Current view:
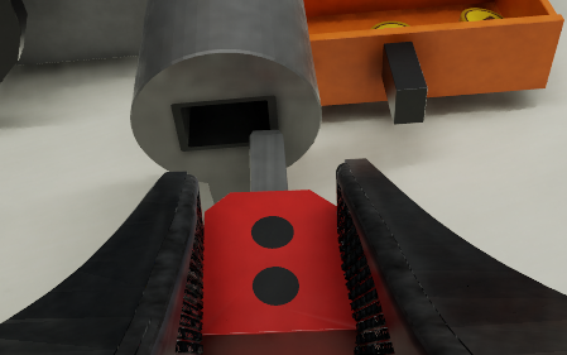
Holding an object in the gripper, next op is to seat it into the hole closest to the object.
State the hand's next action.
Swing the object's back end 8° farther from the camera, pivoting on its leading end. Roll it 3° counterclockwise, as seen from its back end. Shift the object 9.3 mm left and 1.5 mm closer to the camera. Then slide it straight in.

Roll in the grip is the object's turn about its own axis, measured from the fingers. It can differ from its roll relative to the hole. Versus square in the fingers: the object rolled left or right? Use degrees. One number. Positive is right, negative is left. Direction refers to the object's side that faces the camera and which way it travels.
2
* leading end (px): (265, 131)
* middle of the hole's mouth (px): (226, 124)
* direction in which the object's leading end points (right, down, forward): [-0.03, -0.53, 0.85]
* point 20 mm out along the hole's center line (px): (227, 191)
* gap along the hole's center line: 1.5 mm
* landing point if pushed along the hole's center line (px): (265, 127)
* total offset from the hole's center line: 9.4 mm
